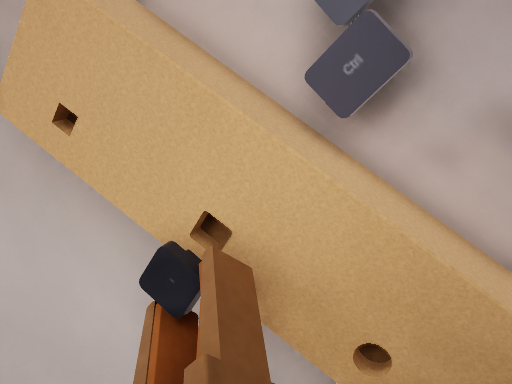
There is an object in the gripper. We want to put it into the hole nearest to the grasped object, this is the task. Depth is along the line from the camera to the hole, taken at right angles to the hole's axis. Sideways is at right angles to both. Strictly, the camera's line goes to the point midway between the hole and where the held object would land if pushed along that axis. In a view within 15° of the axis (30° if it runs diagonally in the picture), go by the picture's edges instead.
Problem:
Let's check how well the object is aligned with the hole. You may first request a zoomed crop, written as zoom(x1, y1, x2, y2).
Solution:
zoom(130, 150, 290, 310)
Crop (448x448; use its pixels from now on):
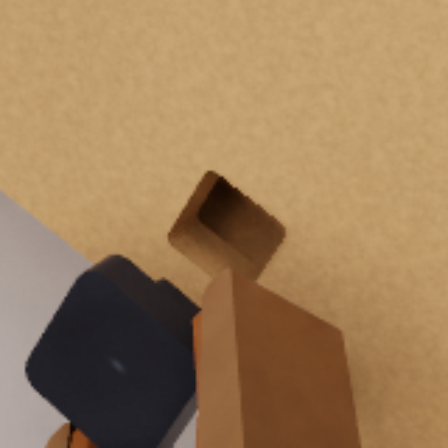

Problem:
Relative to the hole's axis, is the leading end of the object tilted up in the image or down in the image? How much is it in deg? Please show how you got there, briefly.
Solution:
Leading end at [173, 332]
10 mm back along its center line: [119, 366]
If it were straight, that would be at [122, 377]
The difference has a component of 10.6 px up in the image
At about 10.6 px/mm, that's 10.6 / 10.6 = 1.0 mm
Its tail end leans asin(1.0 / 10) = 6° that way, so its leading end points down in the image
Answer: Down, 6 degrees

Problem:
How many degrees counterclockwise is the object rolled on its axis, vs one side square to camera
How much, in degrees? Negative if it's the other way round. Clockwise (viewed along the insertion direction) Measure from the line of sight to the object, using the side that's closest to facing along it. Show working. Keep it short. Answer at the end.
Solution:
Across its leading end, its midline runs from [142, 305] to [204, 360]
Square to the camera, that would run from [150, 296] to [195, 369]
So it's rolled about 21° counterclockwise
Answer: 21

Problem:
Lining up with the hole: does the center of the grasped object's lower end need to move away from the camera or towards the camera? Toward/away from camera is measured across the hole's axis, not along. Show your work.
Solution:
Leading end at [173, 332], hole at [225, 235]
Gap along the axis ≈ 11.5 mm
Pushed straight in, it lands at [224, 287]
Its miss has a component of 34.7 px away from the camera
Scale that way ≈ 7.66 px/mm
Offset = 34.7 / 7.66 = 4.5 mm
Answer: Towards

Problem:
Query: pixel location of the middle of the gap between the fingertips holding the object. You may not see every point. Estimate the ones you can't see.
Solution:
[190, 391]

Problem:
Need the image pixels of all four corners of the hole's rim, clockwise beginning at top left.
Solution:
[208, 166], [290, 229], [242, 301], [164, 240]

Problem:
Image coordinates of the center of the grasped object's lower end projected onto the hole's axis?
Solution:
[173, 277]

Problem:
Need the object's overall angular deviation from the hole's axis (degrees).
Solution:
7 degrees
